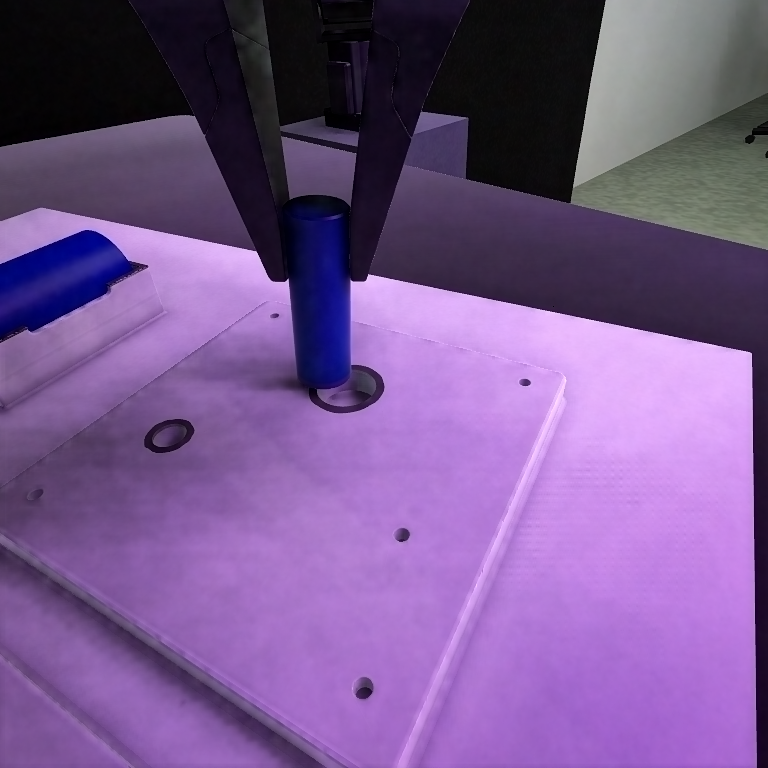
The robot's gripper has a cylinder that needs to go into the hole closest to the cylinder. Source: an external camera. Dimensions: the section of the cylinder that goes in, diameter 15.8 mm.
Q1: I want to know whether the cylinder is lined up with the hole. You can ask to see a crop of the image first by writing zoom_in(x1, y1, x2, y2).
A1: zoom_in(200, 140, 480, 420)
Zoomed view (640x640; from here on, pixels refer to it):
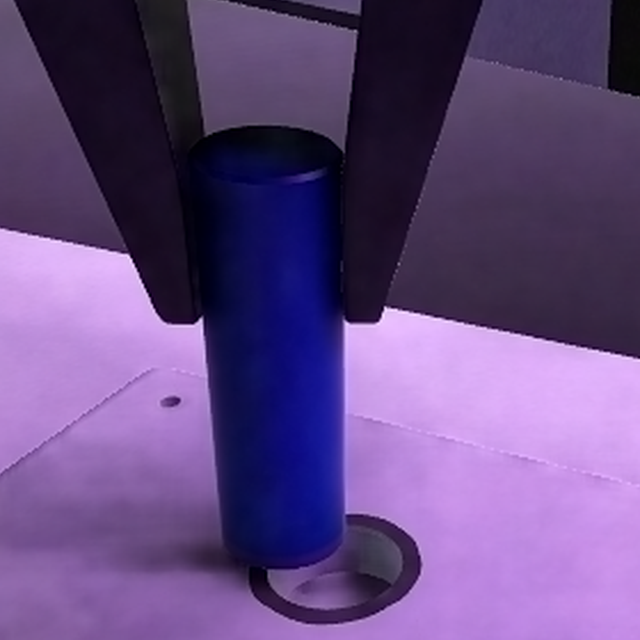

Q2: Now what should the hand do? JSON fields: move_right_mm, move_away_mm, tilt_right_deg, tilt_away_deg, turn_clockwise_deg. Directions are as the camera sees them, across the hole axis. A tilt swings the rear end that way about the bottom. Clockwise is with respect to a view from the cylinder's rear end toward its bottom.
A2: {"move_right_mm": 5.9, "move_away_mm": -5.4, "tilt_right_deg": -5, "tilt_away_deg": 2, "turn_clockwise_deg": 0}

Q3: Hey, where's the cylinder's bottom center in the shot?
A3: (283, 534)

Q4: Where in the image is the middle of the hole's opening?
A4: (334, 565)

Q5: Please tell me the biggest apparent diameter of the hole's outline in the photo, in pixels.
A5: 136 px

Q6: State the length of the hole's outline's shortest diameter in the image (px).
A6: 84 px

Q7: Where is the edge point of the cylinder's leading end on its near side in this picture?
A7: (287, 573)

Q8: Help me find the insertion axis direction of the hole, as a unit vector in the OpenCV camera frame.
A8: [0.05, 0.79, 0.62]

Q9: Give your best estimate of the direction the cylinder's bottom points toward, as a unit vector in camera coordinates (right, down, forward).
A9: [-0.04, 0.78, 0.63]

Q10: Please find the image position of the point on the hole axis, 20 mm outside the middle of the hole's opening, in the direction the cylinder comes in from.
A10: (318, 429)

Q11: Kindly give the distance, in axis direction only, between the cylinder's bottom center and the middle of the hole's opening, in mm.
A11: 1.9 mm

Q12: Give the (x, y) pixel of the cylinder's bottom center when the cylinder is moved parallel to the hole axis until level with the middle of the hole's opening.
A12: (285, 545)
